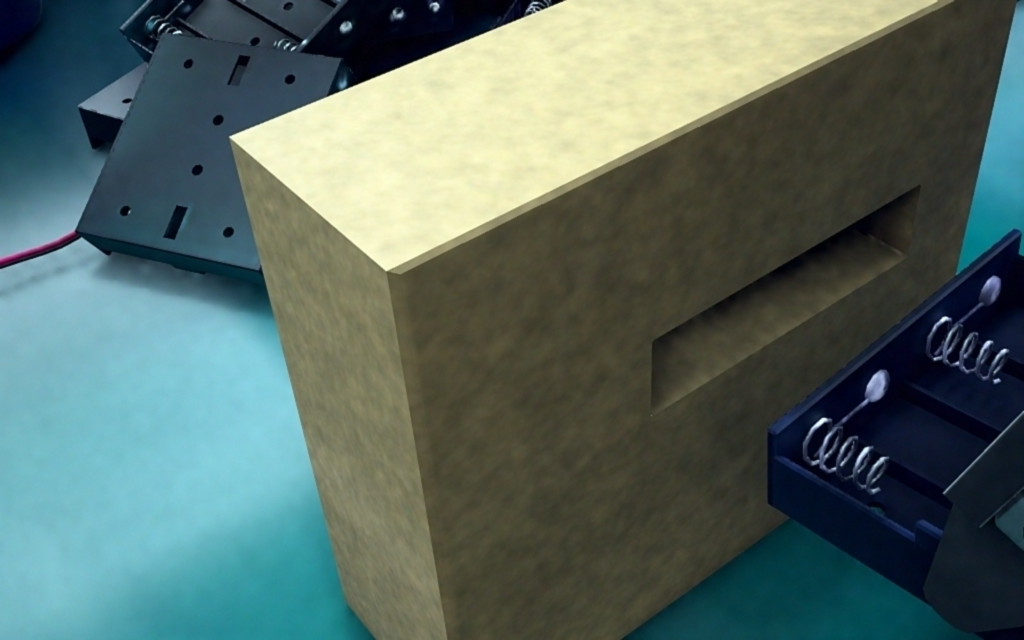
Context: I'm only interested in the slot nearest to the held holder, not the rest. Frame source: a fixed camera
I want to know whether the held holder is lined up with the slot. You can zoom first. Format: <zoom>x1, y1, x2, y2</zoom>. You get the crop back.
<zoom>414, 30, 1024, 640</zoom>
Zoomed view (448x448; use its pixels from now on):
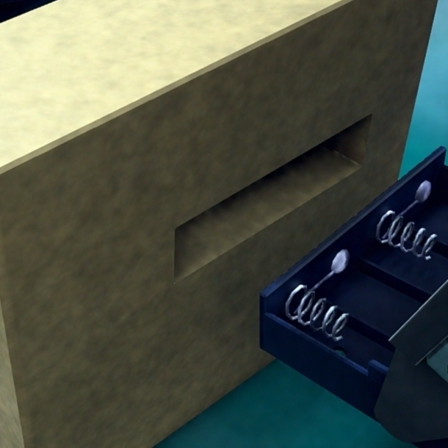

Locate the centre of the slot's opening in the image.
(277, 194)

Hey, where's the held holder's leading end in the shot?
(351, 240)

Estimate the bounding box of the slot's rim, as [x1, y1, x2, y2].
[173, 112, 372, 284]

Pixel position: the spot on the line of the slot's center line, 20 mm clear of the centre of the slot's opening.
(347, 238)

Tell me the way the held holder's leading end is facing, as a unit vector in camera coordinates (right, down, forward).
[-0.65, -0.40, 0.65]

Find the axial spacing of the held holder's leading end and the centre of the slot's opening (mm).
21.1 mm

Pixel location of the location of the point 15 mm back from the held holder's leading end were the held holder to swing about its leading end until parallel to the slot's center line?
(411, 277)

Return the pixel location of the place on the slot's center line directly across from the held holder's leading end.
(351, 241)

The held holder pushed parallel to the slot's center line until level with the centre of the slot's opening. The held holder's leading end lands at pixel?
(277, 193)

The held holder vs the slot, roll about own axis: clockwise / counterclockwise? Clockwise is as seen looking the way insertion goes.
counterclockwise

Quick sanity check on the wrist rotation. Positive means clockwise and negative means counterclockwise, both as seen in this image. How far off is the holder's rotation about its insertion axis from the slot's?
-2.0°

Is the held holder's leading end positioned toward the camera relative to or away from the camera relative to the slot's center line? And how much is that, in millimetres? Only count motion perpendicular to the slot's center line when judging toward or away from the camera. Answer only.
toward, 0.4 mm

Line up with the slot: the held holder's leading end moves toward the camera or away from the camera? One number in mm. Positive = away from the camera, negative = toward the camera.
0.4

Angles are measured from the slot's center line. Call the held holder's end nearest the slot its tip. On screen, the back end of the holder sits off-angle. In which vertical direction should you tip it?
Down

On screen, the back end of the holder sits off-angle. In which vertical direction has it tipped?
Up
